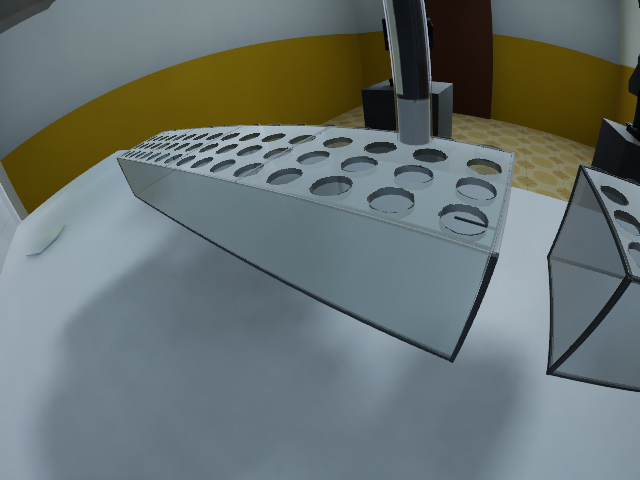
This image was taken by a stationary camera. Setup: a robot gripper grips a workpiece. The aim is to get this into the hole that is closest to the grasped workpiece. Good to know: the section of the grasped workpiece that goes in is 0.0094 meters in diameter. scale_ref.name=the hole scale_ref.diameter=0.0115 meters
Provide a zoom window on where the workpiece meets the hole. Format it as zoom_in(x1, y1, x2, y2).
zoom_in(280, 0, 540, 260)
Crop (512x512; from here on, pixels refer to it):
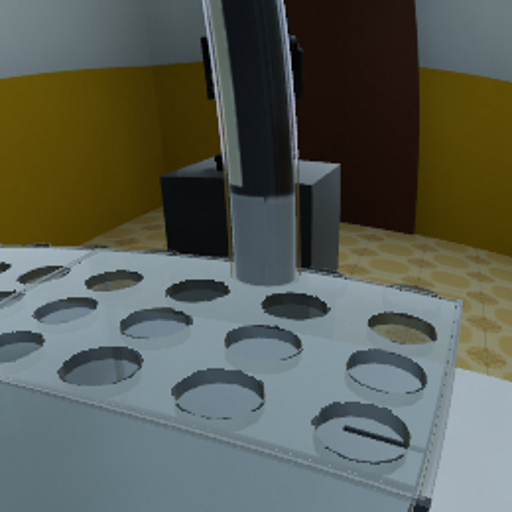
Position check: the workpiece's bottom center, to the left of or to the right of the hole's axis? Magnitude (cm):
0.02 cm right
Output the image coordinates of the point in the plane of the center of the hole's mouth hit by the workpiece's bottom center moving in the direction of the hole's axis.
(264, 348)
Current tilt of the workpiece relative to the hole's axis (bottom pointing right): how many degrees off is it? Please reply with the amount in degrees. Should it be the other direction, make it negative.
+1
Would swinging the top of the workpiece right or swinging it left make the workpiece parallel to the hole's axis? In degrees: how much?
1° right
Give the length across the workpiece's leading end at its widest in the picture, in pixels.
69
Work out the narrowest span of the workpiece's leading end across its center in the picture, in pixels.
24
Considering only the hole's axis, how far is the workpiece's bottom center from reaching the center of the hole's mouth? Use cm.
1.12 cm
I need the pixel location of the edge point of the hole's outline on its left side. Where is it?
(224, 340)
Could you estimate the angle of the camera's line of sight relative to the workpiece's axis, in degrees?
70
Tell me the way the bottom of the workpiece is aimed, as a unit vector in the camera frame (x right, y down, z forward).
[0.17, 0.76, 0.63]
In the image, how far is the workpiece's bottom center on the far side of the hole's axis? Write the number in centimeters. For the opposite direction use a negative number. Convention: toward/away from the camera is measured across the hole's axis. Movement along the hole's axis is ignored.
-0.18
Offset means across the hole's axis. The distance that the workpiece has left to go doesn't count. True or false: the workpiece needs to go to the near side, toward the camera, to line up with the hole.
False
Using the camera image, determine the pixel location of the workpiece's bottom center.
(265, 275)
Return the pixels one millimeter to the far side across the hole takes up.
3.0
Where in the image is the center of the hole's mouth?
(263, 342)
